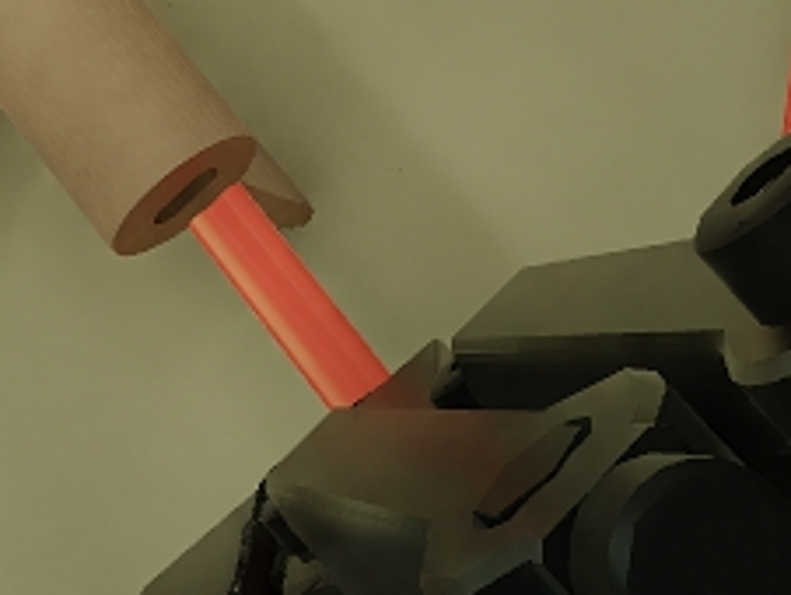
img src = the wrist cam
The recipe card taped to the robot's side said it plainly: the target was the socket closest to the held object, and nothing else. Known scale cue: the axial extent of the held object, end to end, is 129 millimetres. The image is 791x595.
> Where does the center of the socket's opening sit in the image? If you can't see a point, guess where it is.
(185, 196)
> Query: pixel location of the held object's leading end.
(214, 205)
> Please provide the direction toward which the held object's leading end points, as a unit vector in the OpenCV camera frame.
[-0.60, -0.71, 0.35]
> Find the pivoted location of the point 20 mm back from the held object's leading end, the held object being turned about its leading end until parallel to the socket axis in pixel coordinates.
(346, 369)
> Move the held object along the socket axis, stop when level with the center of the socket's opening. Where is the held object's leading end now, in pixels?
(194, 181)
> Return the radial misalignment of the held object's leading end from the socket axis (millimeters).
2 mm
